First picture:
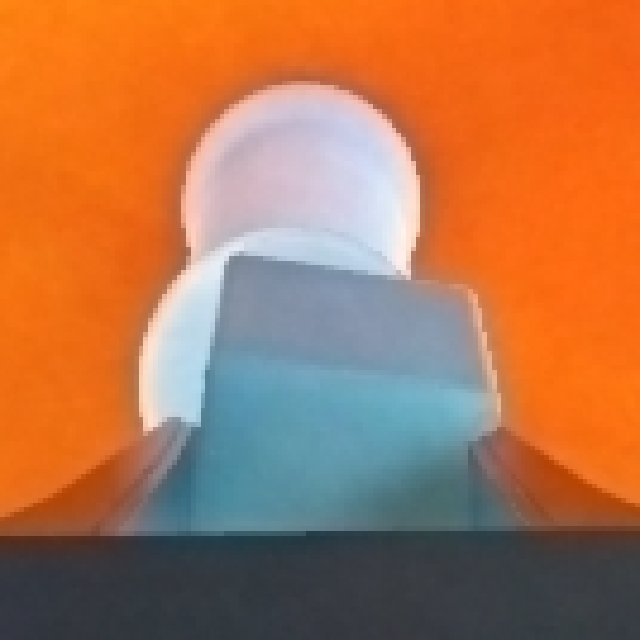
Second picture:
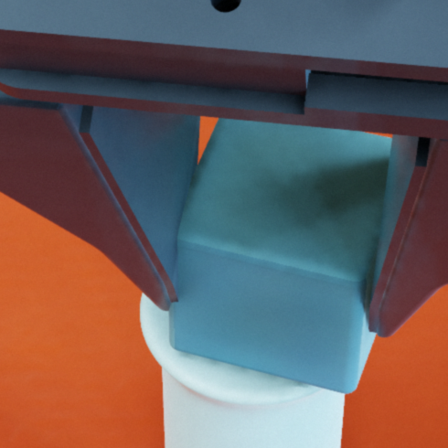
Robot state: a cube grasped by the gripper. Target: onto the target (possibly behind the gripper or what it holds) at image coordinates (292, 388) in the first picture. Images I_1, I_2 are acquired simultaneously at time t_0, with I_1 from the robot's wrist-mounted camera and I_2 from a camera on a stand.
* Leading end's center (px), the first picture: x=333, y=391
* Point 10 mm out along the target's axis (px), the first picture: x=290, y=442
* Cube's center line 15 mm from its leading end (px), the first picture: x=334, y=472
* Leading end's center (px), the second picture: x=286, y=306
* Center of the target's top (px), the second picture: x=255, y=304
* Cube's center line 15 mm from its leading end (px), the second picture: x=290, y=229
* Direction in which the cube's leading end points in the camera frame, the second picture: [0.13, 0.60, 0.79]
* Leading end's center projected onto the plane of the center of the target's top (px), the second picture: x=285, y=308
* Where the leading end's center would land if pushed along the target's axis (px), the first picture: x=333, y=389
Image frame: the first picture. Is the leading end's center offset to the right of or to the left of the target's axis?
Right
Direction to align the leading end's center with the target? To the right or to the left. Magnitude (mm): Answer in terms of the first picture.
Left, 4 mm
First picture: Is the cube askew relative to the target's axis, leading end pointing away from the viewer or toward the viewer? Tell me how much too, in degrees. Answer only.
Away, 1°
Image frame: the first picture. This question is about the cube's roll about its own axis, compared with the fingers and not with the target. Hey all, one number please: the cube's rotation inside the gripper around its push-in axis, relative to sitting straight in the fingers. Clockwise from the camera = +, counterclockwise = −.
9°
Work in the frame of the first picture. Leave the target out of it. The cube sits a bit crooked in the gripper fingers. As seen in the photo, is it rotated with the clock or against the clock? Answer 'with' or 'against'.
with
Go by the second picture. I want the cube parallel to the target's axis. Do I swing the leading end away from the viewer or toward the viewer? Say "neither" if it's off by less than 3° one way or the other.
neither
